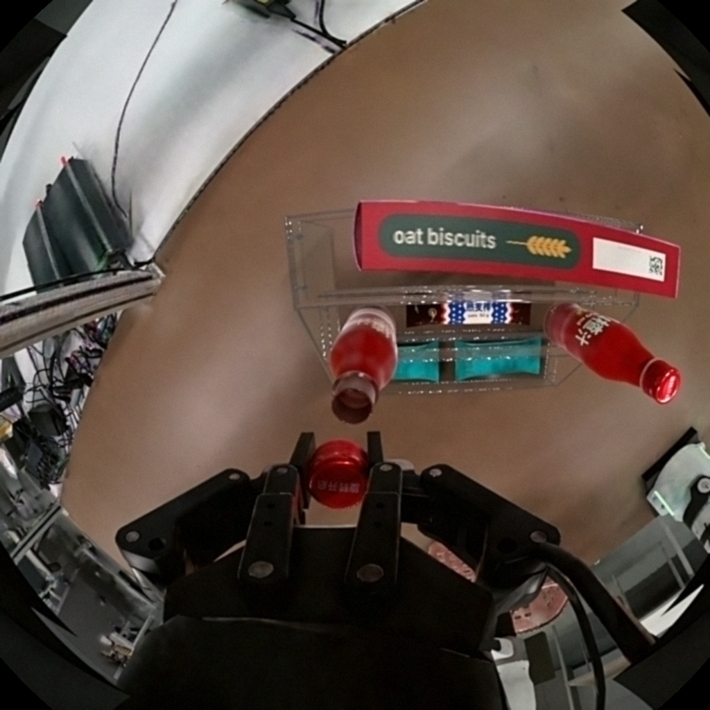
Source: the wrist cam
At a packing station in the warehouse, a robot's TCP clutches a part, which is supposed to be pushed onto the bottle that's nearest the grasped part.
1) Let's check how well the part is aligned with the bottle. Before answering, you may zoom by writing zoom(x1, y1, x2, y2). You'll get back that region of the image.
zoom(260, 390, 440, 570)
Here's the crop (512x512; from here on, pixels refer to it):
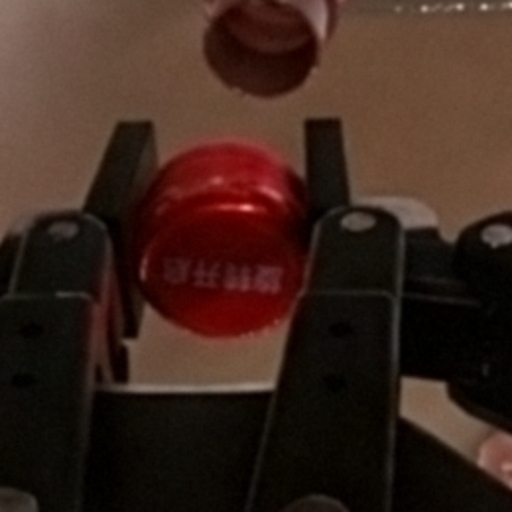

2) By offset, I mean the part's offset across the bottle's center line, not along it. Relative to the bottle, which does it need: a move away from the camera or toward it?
toward

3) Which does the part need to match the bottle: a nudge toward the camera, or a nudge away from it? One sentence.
It needs a nudge toward the camera.

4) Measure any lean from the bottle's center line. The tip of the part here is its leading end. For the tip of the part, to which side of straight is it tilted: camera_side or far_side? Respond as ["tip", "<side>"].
["tip", "far_side"]

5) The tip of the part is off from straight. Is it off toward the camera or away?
away

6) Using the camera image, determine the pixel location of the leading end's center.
(227, 213)

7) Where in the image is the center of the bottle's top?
(261, 49)

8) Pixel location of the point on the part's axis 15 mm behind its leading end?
(224, 260)

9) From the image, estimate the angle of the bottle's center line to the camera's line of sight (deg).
30°

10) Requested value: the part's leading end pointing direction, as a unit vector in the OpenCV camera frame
[0.00, -0.17, 0.99]

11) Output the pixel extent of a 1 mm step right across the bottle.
5.1

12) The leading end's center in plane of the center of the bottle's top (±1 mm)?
No

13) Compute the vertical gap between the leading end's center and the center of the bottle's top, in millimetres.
36.7 mm

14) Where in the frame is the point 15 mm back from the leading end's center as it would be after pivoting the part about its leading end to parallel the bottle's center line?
(213, 272)

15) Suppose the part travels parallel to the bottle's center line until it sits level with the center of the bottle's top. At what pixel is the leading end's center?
(255, 99)

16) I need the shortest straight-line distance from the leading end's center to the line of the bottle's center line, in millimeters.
11.7 mm
